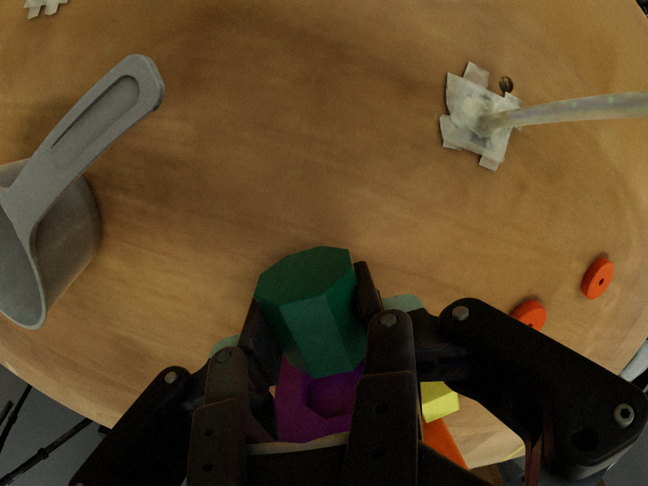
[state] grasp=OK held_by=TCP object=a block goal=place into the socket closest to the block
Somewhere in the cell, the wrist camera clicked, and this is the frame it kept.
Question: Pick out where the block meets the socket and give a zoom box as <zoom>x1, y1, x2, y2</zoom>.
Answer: <zoom>250, 270, 460, 480</zoom>
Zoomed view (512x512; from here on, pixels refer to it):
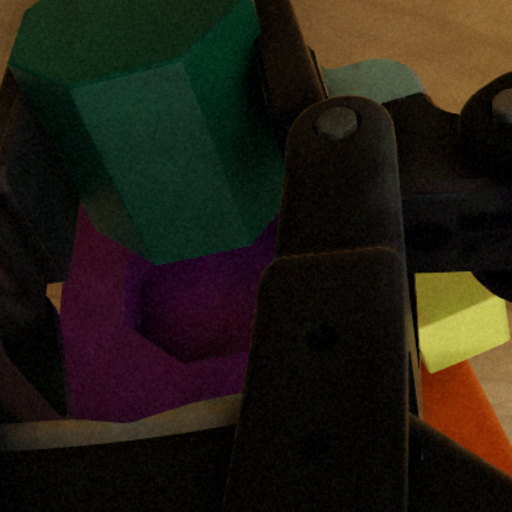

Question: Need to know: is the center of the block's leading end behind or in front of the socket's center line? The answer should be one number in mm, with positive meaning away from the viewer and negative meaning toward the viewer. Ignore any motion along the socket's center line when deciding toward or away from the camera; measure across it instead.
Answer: 3.9

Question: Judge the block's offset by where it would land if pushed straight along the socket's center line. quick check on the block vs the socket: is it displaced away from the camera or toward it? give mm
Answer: away from the camera, 3.9 mm

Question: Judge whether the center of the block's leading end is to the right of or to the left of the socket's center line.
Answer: Right

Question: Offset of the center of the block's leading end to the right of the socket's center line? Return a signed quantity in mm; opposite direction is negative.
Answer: 3.6

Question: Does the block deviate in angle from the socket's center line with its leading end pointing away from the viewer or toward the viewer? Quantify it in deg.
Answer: Toward, 3°

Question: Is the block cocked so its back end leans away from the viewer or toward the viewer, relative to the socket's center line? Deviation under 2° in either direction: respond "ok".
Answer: Away
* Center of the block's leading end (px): [198, 179]
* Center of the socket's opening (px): [217, 274]
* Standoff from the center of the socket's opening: 23.2 mm
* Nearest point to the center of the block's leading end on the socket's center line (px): [185, 201]
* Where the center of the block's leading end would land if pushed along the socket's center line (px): [228, 253]
